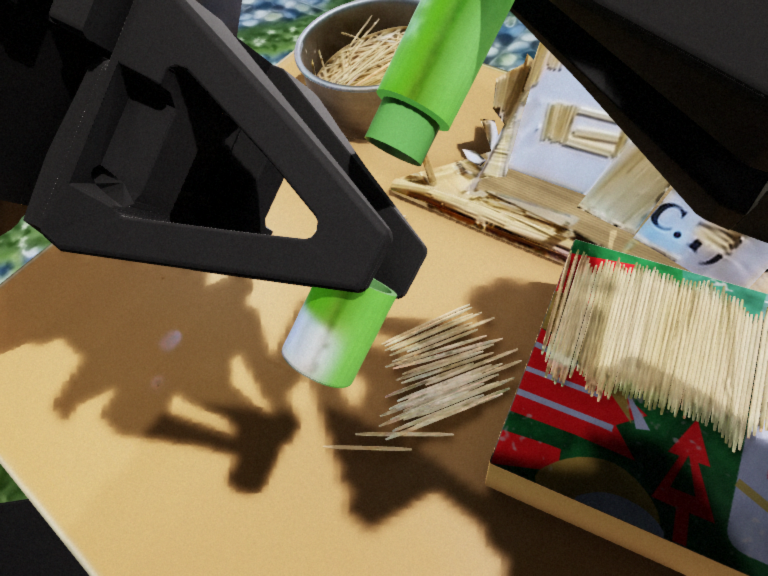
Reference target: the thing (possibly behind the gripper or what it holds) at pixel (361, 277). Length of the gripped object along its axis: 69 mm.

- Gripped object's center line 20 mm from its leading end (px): (432, 71)
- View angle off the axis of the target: 83°
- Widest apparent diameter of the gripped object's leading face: 63 px
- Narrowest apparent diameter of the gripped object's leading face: 8 px
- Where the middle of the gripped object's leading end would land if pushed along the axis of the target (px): (337, 264)
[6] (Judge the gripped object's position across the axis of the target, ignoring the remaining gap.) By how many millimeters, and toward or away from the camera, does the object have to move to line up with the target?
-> 3 mm toward the camera.
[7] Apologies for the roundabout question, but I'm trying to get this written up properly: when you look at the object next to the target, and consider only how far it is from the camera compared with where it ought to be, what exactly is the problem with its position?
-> It's too far from the camera
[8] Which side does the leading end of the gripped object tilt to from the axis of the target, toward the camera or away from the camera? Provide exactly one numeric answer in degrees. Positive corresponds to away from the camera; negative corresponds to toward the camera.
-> -1
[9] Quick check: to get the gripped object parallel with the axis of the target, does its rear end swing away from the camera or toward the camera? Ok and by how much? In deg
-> 1° toward
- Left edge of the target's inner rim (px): (330, 262)
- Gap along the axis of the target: 29 mm
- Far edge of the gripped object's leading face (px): (391, 155)
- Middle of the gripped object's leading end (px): (392, 151)
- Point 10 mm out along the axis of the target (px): (380, 239)
